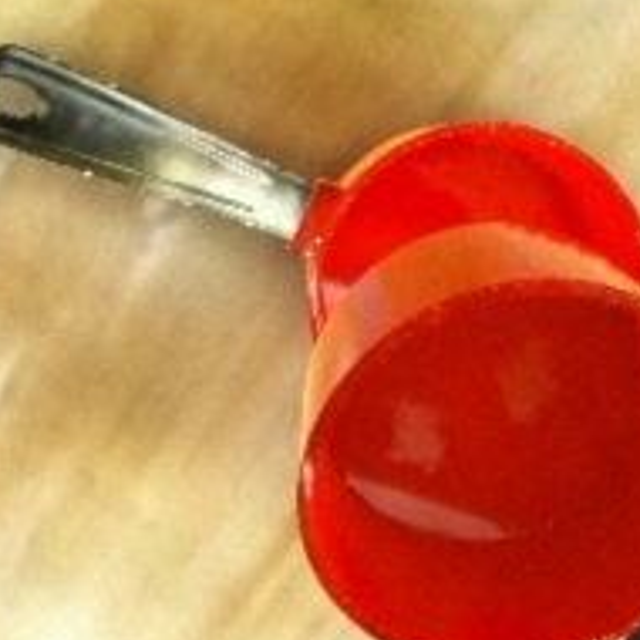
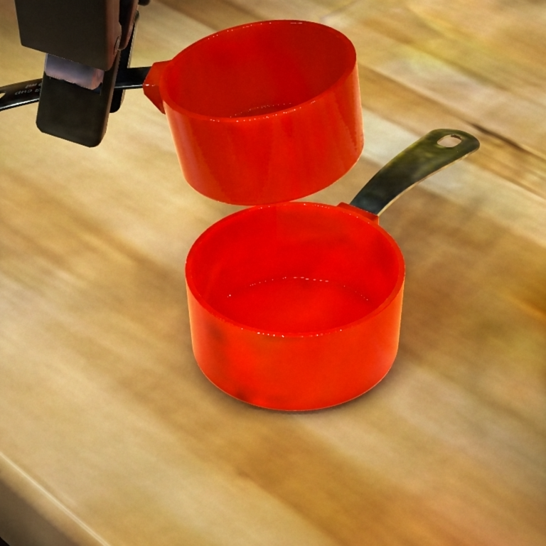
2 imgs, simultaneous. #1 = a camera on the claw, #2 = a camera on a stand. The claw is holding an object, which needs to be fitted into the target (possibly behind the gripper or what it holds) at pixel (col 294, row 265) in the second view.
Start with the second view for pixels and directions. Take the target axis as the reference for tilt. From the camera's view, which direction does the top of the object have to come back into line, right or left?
Right
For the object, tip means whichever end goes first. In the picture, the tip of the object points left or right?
right
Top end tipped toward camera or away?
away
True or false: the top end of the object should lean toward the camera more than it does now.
True
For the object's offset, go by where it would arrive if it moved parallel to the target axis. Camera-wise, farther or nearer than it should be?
Farther
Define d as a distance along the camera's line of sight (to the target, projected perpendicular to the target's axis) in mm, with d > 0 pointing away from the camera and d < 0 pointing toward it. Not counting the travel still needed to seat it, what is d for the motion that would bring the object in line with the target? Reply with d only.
-9.6
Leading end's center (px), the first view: x=488, y=396
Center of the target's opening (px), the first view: x=490, y=303
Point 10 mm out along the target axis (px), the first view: x=502, y=313
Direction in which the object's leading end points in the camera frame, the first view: [0.00, -0.58, 0.82]
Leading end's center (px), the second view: x=272, y=155
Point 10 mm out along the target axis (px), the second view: x=294, y=241
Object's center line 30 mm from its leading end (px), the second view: x=257, y=74
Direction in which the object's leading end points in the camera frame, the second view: [0.16, 0.80, 0.58]
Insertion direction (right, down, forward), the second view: [0.01, 0.78, 0.62]
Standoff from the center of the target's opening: 37.2 mm
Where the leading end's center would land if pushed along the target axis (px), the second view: x=274, y=247
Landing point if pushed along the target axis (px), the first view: x=448, y=343
